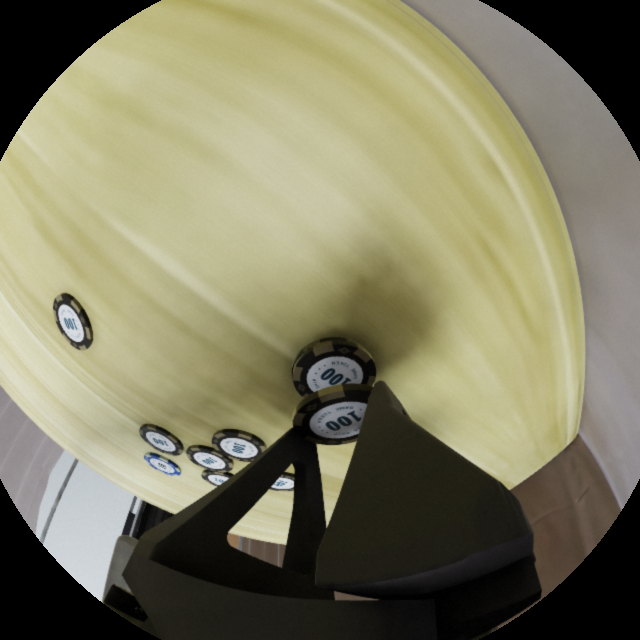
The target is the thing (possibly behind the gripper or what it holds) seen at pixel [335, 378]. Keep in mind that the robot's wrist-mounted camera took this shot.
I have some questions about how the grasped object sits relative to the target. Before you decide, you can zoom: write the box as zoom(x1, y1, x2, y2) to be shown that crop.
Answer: zoom(260, 290, 440, 470)
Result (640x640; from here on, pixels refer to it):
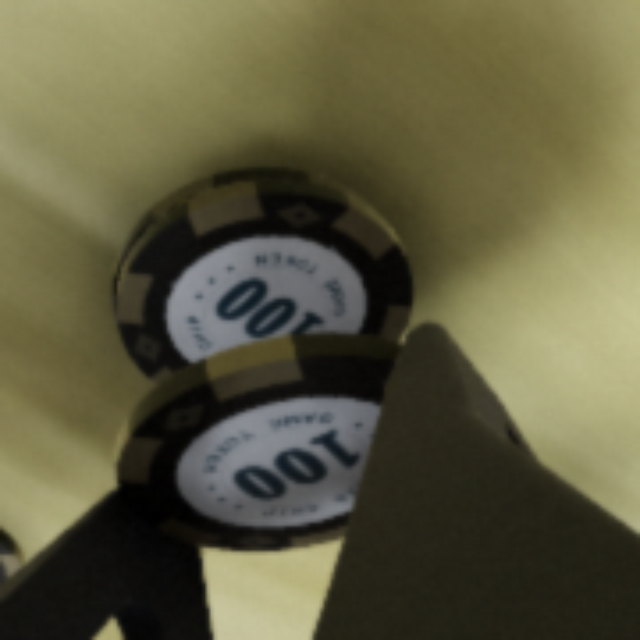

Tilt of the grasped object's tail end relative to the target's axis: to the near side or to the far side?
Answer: Far side

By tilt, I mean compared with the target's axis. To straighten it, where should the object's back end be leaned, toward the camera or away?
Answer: It should be leaned toward the camera.

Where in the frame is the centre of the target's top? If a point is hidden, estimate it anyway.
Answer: (266,316)

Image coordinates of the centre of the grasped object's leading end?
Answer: (291,446)

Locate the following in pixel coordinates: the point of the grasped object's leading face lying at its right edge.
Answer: (460,413)

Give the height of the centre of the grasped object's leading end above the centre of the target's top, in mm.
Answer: 22

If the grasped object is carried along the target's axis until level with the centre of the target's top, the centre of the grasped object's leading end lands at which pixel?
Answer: (273,317)
